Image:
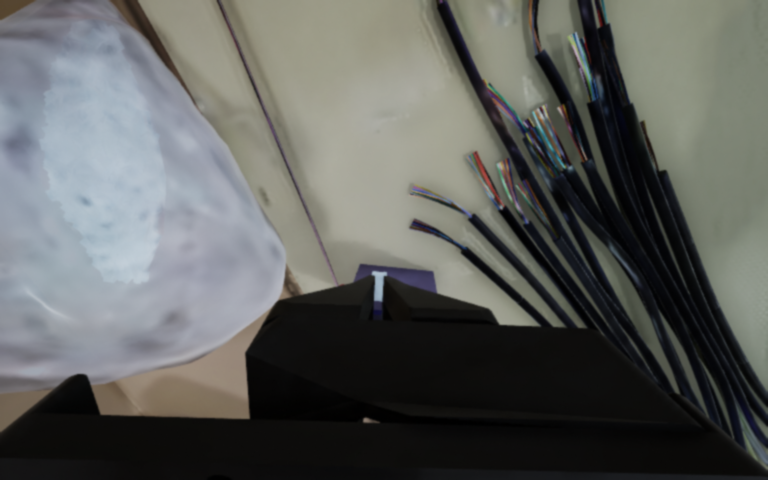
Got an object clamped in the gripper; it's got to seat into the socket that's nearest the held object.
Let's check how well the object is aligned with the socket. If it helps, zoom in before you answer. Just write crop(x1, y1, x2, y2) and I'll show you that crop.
crop(320, 250, 420, 350)
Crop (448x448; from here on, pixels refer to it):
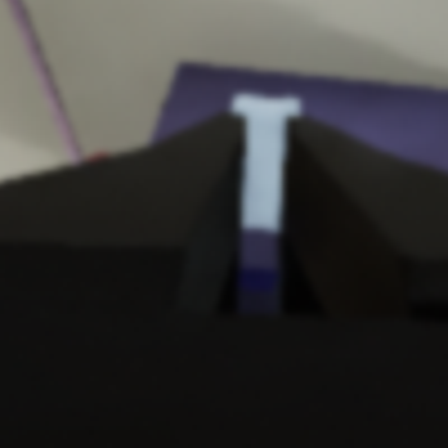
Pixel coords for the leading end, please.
(260, 226)
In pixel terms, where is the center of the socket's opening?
(238, 277)
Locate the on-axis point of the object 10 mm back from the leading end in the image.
(267, 138)
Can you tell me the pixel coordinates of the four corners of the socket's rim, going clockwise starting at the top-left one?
(203, 262), (278, 270), (275, 292), (197, 283)
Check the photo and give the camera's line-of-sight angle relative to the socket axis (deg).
58.1
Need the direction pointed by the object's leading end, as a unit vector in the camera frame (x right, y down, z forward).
[-0.08, 0.95, 0.32]
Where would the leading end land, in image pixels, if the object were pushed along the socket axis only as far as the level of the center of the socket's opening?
(255, 286)
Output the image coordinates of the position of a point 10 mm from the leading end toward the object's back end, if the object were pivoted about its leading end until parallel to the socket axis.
(267, 138)
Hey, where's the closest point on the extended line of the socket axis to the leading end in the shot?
(243, 217)
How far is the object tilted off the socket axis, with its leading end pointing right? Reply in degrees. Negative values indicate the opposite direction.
0.0
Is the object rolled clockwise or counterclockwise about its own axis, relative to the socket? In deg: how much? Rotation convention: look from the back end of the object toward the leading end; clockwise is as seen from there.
Hard to tell from this view: somewhere between 18.0 degrees clockwise and 12.0 degrees counterclockwise. A closer look or another angle would help.
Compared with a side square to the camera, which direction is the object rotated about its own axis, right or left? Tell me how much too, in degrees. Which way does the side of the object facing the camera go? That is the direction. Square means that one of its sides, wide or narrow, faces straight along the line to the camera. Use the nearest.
Unclear from this view: somewhere between 17.0 degrees left and 13.0 degrees right. I'd look again from closer, or from another side.
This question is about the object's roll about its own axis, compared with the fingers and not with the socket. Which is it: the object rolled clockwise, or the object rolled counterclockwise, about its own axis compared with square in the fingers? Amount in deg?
Unclear from this view: somewhere between 12.0 degrees clockwise and 17.0 degrees counterclockwise. A closer look or another angle would help.
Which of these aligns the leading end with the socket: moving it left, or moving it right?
Left
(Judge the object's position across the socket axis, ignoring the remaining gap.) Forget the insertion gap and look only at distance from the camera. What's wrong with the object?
Too close to the camera.
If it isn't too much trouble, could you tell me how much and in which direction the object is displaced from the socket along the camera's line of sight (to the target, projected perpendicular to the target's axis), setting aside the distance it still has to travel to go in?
2 mm toward the camera
